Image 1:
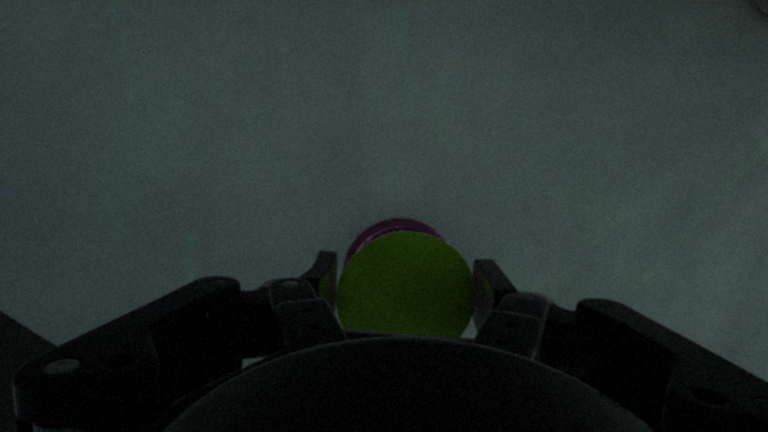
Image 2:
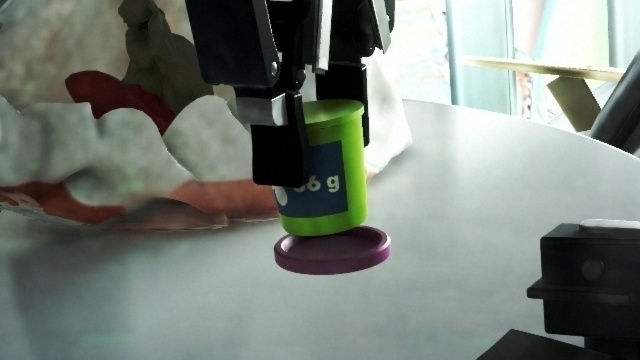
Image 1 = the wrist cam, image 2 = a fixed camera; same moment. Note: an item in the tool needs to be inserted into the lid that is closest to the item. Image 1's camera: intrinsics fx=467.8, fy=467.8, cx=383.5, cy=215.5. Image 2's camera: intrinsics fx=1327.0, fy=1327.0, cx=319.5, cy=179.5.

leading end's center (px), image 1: [400, 270]
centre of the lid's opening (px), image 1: [398, 271]
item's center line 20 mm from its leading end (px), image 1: [400, 282]
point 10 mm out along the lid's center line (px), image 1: [399, 278]
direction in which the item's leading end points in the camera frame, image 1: [0.04, -0.10, 0.99]
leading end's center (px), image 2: [325, 222]
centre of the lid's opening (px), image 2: [332, 241]
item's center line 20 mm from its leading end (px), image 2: [318, 175]
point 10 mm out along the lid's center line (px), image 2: [330, 217]
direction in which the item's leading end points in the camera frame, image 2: [0.14, 0.96, 0.23]
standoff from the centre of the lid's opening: 7.7 mm
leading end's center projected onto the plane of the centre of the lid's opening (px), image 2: [326, 240]
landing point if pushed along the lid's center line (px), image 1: [400, 266]
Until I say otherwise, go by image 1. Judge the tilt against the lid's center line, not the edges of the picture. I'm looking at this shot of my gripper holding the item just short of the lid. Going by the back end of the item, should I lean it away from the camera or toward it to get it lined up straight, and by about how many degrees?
Away from the camera, 4°
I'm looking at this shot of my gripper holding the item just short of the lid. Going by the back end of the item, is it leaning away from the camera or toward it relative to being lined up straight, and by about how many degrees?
Toward the camera, 4°
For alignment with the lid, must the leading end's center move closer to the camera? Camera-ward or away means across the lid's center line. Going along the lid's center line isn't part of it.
no
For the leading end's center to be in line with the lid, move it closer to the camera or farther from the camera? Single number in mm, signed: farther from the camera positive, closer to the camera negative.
2.7
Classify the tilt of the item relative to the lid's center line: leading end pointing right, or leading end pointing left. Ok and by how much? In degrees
1° right
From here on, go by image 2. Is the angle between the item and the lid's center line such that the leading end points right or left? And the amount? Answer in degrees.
4° right
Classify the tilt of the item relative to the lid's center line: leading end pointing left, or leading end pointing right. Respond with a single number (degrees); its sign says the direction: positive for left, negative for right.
-4
